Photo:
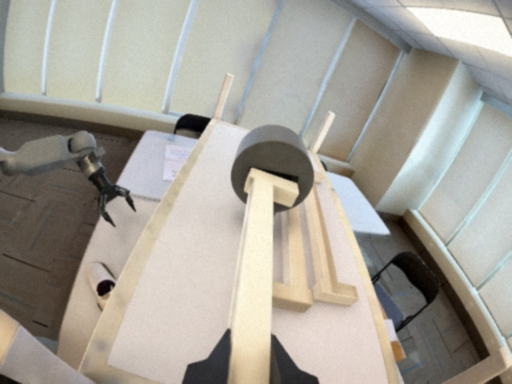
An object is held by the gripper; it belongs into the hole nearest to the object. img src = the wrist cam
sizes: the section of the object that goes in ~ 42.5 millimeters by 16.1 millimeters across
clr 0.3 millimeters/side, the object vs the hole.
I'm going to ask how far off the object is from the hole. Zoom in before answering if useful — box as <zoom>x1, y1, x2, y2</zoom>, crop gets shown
<zoom>190, 110, 440, 360</zoom>
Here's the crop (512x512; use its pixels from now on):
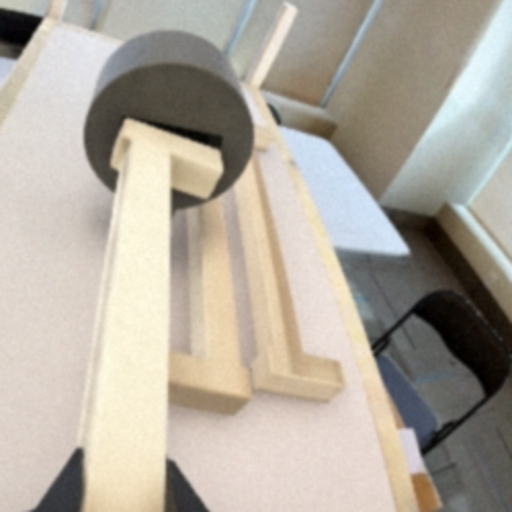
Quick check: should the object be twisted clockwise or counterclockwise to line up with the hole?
counterclockwise
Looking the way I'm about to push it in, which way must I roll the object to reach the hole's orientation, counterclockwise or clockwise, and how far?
Counterclockwise, 8°.
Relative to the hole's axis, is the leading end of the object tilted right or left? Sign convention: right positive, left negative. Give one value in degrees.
1
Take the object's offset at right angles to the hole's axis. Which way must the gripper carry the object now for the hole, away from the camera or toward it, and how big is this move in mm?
Toward the camera, 2.3 mm.
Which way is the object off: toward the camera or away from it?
Away from the camera, 2.3 mm.
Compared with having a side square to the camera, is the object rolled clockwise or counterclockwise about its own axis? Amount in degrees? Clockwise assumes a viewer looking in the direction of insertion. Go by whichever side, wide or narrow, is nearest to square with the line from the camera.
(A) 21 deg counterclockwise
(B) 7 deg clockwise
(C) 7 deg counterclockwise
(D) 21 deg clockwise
D
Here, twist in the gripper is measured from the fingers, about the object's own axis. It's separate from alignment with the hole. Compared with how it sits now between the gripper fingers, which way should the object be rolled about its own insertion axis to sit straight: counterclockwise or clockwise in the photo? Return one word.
counterclockwise
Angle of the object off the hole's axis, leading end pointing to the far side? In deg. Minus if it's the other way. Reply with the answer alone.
0
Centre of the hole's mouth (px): (169, 143)
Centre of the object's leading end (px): (167, 148)
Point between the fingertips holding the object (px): (121, 454)
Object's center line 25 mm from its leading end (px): (166, 182)
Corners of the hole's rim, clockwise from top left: (122, 115), (224, 136), (213, 169), (114, 149)
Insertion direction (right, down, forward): [0.05, -0.55, 0.83]
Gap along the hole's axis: 0.7 mm
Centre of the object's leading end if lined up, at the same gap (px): (169, 143)
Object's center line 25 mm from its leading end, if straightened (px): (167, 183)
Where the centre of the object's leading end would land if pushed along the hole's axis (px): (167, 147)
